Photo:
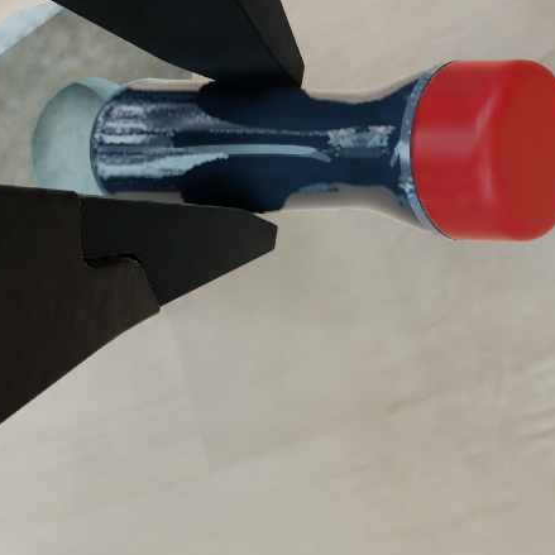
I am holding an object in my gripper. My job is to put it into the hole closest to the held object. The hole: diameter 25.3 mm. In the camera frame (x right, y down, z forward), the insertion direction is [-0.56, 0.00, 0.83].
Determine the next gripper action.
It's lined up and straight, so guide it straight in.
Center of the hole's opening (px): [94, 149]
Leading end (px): [145, 149]
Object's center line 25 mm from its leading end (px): [257, 149]
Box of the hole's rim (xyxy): [30, 78, 152, 221]
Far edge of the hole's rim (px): [152, 151]
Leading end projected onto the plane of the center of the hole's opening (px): [94, 147]
